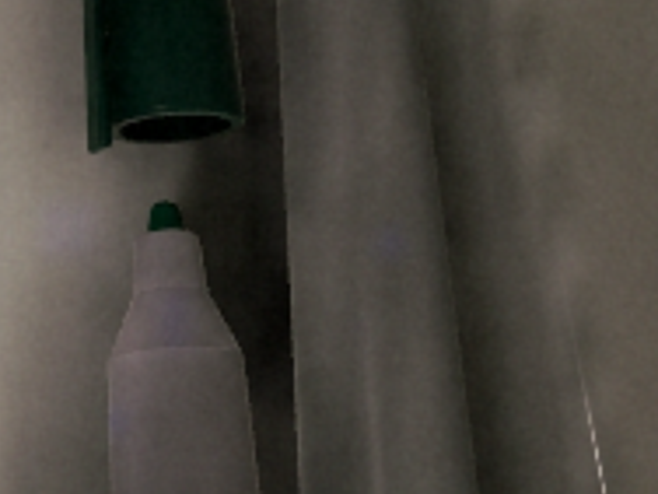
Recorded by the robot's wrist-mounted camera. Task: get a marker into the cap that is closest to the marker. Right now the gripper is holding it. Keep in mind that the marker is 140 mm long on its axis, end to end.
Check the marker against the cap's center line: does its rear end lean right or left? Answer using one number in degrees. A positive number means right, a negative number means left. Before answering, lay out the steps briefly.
Leading end at (163, 202)
20 mm back along its center line: (178, 405)
If it were straight, that would be at (178, 406)
The difference has a component of 0.1 px right
At about 9.99 px/mm, that's 0.1 / 9.99 = 0.0 mm
Its rear end leans asin(0.0 / 20) = 0° that way
=> 0
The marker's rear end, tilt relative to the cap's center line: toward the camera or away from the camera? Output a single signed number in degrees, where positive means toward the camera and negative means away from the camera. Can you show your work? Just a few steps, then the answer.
If it were straight, the marker would be seen about 82° from end-on
It's seen about 71° from end-on
Its rear end leans 82 - 71 = 11° toward the camera, so its leading end points away from the camera
=> 11
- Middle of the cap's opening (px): (175, 128)
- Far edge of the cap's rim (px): (175, 141)
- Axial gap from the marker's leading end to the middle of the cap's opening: 9.2 mm
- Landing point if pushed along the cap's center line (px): (157, 122)
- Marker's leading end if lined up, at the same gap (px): (181, 206)
